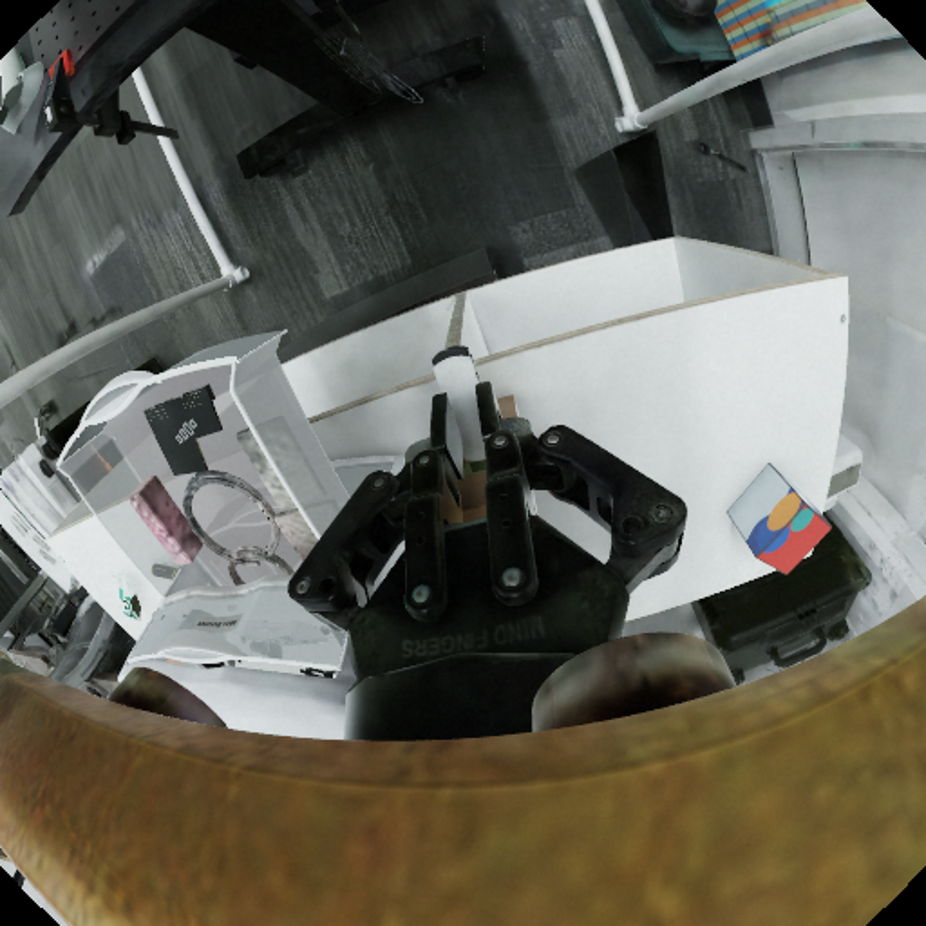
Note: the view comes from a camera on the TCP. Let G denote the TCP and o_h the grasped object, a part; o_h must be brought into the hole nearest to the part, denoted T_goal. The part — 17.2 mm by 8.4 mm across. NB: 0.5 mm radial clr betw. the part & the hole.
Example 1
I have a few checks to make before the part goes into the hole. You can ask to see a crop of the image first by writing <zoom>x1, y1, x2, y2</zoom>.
<zoom>360, 340, 550, 530</zoom>
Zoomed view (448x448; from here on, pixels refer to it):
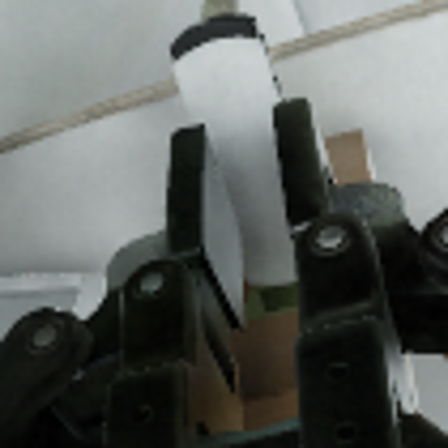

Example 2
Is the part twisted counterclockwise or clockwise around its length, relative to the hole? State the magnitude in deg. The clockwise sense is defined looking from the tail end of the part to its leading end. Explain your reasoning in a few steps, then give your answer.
Across its leading end, its midline runs from x=277, y=285 to x=311, y=276
Matched to the hole, that would run from x=277, y=285 to x=311, y=276
So it's rolled about 0°
Answer: 0°

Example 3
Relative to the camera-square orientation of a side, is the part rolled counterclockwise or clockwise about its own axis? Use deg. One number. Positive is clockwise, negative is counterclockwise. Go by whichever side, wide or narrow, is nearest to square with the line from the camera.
8

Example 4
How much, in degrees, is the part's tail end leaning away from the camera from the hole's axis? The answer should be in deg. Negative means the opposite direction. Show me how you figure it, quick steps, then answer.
If it were straight, the part would be seen about 59° from end-on
It's seen about 66° from end-on
Its tail end leans 66 - 59 = 7° farther from the camera, so its leading end points closer to the camera
Answer: 7
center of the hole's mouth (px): x=300, y=292
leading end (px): x=294, y=281
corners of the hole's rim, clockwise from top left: x=257, y=290, x=342, y=269, x=345, y=294, x=256, y=315
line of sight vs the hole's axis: 58°
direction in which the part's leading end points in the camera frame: [0.30, 0.87, 0.40]
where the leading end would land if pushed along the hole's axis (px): x=297, y=288
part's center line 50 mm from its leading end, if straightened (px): x=217, y=57
